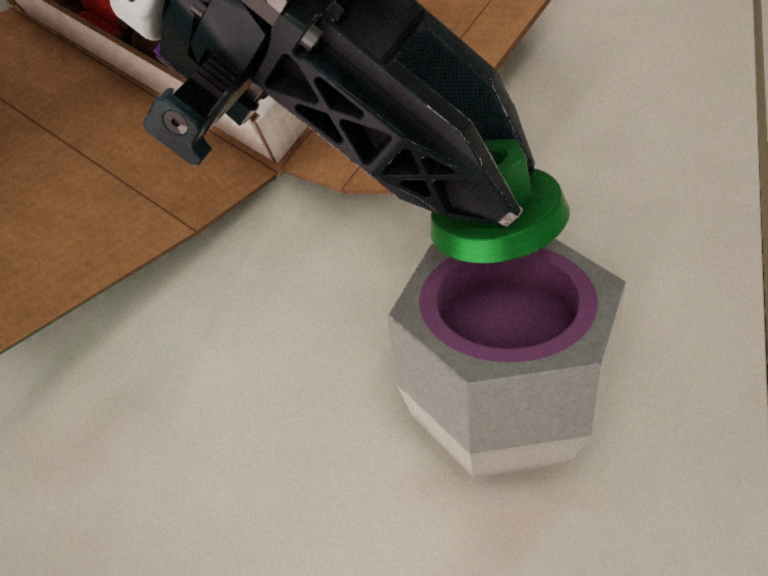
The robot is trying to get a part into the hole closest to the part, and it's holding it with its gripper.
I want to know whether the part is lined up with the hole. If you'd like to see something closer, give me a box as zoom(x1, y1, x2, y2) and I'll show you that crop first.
zoom(330, 130, 630, 430)
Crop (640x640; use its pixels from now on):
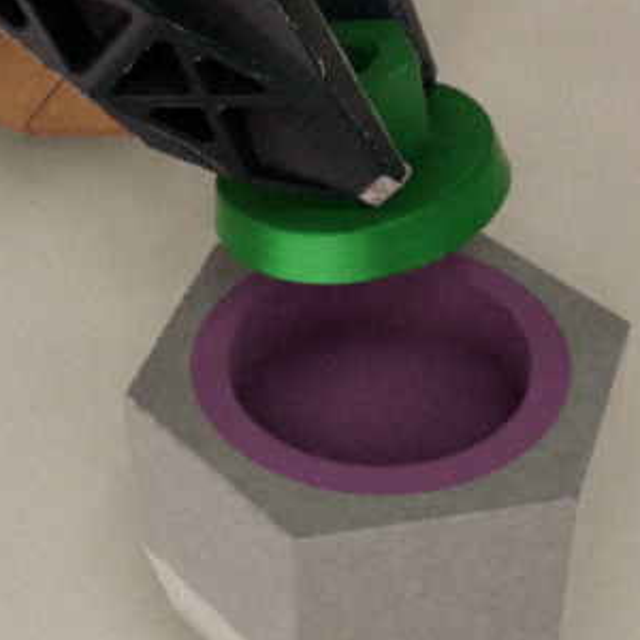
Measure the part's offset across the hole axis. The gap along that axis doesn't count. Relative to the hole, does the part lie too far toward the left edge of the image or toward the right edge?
It lies too far toward the left edge.
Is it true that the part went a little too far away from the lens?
Yes
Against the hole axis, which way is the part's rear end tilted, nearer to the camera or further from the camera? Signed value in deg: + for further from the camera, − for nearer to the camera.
1.4
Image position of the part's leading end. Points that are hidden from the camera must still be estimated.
(359, 193)
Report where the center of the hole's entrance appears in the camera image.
(377, 357)
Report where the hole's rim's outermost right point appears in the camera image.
(532, 358)
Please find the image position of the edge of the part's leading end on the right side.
(511, 172)
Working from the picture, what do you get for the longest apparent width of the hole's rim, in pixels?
305 px
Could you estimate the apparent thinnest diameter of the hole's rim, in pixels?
203 px
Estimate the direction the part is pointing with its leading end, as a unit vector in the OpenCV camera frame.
[0.25, 0.75, 0.61]
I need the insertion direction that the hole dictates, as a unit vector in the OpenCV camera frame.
[0.10, 0.75, 0.66]
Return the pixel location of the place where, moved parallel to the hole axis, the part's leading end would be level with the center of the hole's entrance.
(359, 305)
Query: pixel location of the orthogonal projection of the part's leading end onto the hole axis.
(378, 243)
